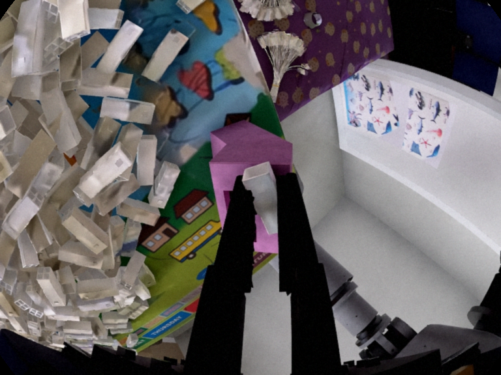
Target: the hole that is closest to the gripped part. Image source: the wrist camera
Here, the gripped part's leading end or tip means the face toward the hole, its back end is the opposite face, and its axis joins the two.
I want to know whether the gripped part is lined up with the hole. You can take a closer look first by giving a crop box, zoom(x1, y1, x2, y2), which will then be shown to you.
zoom(210, 50, 430, 270)
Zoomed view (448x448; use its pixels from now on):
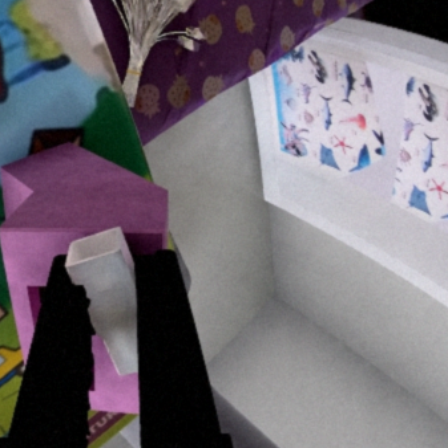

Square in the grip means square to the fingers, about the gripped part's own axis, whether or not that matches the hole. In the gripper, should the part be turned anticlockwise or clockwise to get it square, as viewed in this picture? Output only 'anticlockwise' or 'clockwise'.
clockwise

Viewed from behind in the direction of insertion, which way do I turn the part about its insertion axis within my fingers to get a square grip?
Clockwise

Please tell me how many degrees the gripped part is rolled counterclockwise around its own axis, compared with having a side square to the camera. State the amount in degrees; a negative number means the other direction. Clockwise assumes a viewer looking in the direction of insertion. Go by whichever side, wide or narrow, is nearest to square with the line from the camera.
19

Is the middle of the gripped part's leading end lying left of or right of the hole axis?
Right

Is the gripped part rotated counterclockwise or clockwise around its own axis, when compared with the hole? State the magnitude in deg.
17 degrees counterclockwise

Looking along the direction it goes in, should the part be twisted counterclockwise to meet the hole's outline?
No.

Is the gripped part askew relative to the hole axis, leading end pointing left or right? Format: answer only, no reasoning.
Left

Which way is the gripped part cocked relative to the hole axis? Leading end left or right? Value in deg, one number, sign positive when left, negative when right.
8

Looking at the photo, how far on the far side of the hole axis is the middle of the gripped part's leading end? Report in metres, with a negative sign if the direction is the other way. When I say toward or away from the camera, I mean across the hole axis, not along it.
-0.0205

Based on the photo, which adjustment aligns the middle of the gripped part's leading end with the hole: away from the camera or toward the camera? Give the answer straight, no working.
Away
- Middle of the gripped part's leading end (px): (118, 291)
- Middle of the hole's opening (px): (64, 342)
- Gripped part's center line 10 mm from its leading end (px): (118, 322)
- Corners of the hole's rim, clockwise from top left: (26, 285), (88, 288), (97, 391), (44, 386)
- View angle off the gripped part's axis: 32 degrees
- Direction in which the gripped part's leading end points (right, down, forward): [0.07, -0.51, 0.86]
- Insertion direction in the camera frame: [0.21, -0.50, 0.84]
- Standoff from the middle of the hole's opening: 0.0040 m
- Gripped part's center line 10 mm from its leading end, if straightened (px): (110, 322)
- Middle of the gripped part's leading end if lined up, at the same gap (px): (59, 353)
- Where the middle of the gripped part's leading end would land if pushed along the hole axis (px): (121, 281)
